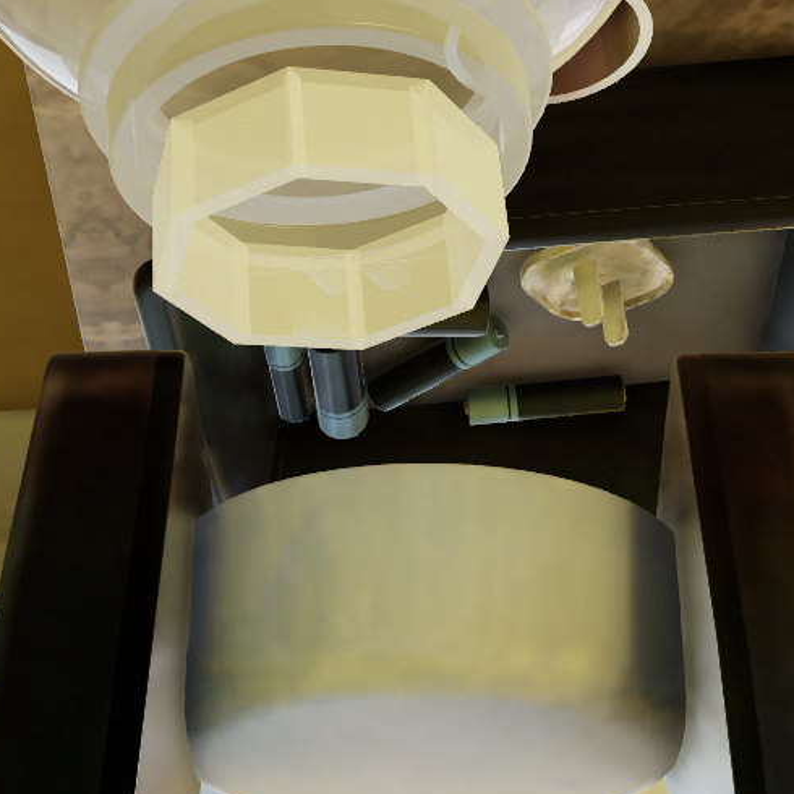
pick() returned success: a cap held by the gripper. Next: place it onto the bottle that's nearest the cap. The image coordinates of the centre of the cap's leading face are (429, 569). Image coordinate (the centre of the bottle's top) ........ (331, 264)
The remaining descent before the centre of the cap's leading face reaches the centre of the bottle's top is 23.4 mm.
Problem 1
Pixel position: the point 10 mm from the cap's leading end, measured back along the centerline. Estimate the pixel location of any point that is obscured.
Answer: (428, 749)
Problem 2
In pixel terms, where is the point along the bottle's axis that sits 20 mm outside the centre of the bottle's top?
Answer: (350, 556)
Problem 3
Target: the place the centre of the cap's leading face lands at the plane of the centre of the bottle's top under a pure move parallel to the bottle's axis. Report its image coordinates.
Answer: (397, 214)
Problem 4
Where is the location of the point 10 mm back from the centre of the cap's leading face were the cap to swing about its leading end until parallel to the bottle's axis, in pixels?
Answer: (446, 748)
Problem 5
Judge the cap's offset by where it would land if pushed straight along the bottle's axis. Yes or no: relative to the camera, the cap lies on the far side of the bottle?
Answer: No
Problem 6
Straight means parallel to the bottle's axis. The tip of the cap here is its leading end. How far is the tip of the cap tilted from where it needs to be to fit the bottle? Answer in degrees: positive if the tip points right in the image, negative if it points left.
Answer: +5°
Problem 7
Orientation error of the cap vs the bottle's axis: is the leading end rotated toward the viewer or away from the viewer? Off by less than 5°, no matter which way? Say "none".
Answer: none
